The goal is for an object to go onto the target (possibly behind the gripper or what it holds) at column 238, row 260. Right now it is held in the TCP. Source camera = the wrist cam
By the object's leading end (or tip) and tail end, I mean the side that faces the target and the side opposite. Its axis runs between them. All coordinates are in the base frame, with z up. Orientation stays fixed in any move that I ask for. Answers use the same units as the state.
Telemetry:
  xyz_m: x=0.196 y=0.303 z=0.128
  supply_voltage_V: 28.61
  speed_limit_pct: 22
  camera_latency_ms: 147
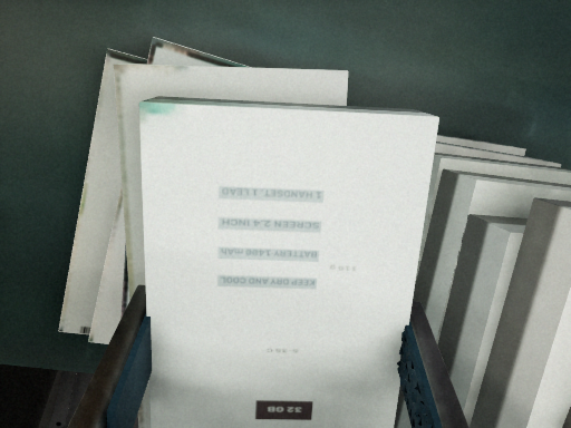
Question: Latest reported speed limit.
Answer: 22%

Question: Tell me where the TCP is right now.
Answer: x=0.196 y=0.303 z=0.128
